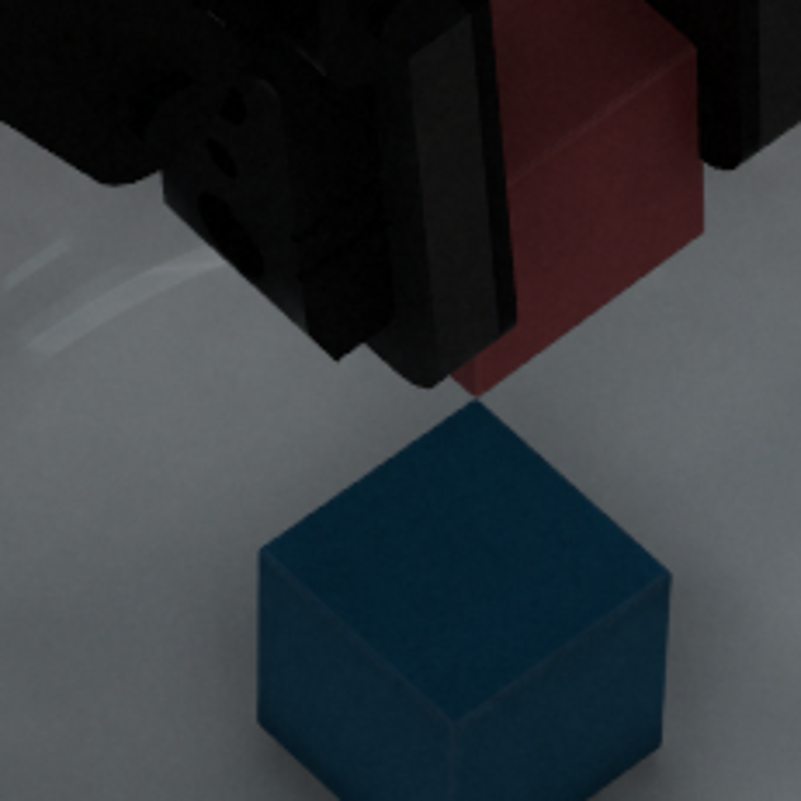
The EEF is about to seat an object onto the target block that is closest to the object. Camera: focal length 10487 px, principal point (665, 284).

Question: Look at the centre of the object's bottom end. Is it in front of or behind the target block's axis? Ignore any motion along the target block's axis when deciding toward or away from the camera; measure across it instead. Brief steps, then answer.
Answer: Lower end at (491, 228), target block at (465, 559)
Gap along the axis ≈ 33.4 mm
Pushed straight on, it lands at (483, 535)
Its miss has a component of 24.9 px away from the viewer
Scale that way ≈ 11.75 px/mm
Offset = 24.9 / 11.75 = 2.1 mm
So: behind

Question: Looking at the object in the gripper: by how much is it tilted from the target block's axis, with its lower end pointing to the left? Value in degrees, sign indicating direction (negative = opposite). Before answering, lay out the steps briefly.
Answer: Lower end at (491, 228)
10 mm back along its center line: (487, 135)
If it were straight, that would be at (494, 132)
The difference has a component of 7.0 px to the left
At about 15.43 px/mm, that's 7.0 / 15.43 = 0.5 mm
Its back end leans asin(0.5 / 10) = 3° that way, so its lower end points to the right
So: -3

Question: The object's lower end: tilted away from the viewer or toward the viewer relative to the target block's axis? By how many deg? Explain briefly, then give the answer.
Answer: Lower end at (491, 228)
10 mm back along its center line: (487, 135)
If it were straight, that would be at (494, 132)
The difference has a component of 3.5 px toward the viewer
At about 11.95 px/mm, that's 3.5 / 11.95 = 0.3 mm
Its back end leans asin(0.3 / 10) = 2° that way, so its lower end points away from the viewer
So: 2 degrees away

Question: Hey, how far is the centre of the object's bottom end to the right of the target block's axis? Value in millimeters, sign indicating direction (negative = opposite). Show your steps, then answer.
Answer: Lower end at (491, 228), target block at (465, 559)
Gap along the axis ≈ 33.4 mm
Pushed straight on, it lands at (483, 535)
Its miss has a component of 17.7 px to the right
Scale that way ≈ 14.71 px/mm
Offset = 17.7 / 14.71 = 1.2 mm
So: 1.2

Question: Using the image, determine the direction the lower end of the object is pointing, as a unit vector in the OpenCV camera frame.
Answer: [0.02, 0.60, 0.80]

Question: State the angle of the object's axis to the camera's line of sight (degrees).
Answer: 37
